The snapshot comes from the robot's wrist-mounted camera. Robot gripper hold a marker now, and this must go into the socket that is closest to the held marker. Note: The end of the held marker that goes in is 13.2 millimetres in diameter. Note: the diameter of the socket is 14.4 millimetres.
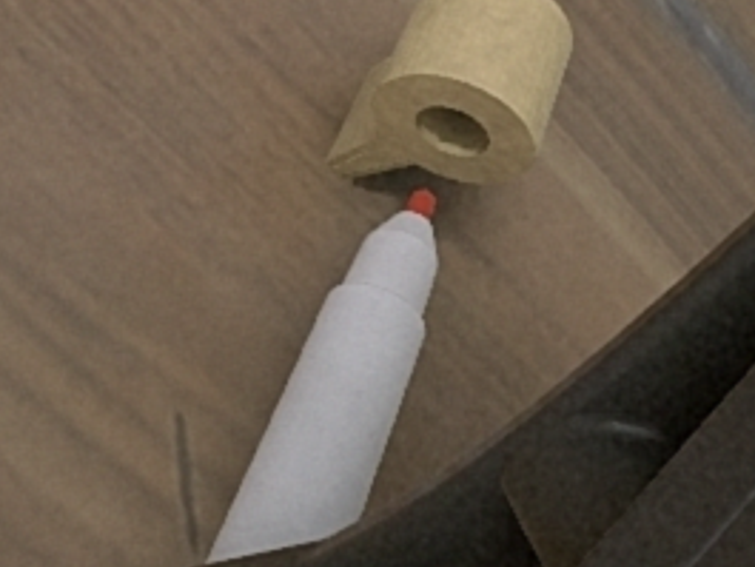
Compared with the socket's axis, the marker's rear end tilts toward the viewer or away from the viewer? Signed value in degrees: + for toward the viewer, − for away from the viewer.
9

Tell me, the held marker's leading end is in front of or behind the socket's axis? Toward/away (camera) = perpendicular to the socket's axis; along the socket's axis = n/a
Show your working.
Leading end at (427, 190), socket at (452, 131)
Gap along the axis ≈ 12.1 mm
Pushed straight in, it lands at (448, 137)
Its miss has a component of 6.6 px away from the viewer
Scale that way ≈ 3.01 px/mm
Offset = 6.6 / 3.01 = 2.2 mm
So: Behind
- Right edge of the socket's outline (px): (488, 146)
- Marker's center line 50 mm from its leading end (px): (321, 449)
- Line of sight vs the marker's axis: 51°
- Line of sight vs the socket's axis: 56°
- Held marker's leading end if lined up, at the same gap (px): (430, 185)
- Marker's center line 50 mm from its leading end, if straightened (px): (315, 468)
